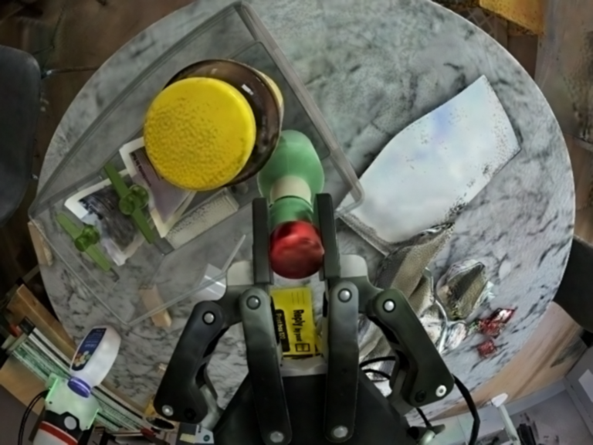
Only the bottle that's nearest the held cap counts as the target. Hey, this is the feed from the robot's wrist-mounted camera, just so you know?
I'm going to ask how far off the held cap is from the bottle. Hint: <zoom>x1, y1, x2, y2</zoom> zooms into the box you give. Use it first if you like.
<zoom>260, 180, 370, 290</zoom>
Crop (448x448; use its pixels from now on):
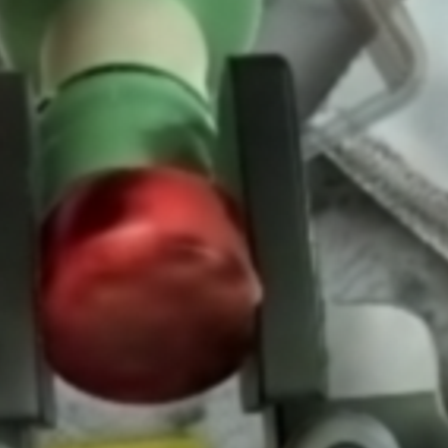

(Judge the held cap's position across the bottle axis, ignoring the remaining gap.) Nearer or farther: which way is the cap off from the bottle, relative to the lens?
Nearer

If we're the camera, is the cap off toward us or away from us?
toward us

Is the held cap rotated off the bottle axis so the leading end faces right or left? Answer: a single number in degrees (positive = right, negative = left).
-1

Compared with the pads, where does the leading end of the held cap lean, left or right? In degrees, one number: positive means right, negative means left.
+1

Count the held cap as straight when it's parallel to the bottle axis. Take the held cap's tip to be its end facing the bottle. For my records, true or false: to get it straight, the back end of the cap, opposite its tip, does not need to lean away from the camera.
True

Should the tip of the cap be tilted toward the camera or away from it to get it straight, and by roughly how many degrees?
Away from the camera, 10°

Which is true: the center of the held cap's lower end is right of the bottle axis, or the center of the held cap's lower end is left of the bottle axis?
right

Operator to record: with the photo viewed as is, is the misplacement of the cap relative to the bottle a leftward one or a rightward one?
Rightward

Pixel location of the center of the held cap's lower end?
(143, 250)

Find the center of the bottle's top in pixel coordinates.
(125, 251)

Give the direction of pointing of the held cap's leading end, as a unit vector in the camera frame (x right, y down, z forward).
[-0.04, -0.61, 0.79]

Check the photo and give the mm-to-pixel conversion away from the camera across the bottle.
7.6

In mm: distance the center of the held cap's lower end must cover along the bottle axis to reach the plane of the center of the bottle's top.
2.8 mm

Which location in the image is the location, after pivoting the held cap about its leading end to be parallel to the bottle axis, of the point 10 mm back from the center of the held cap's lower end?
(146, 301)

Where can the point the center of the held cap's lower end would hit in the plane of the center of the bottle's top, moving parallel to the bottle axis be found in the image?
(143, 237)

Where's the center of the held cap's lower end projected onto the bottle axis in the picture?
(126, 264)
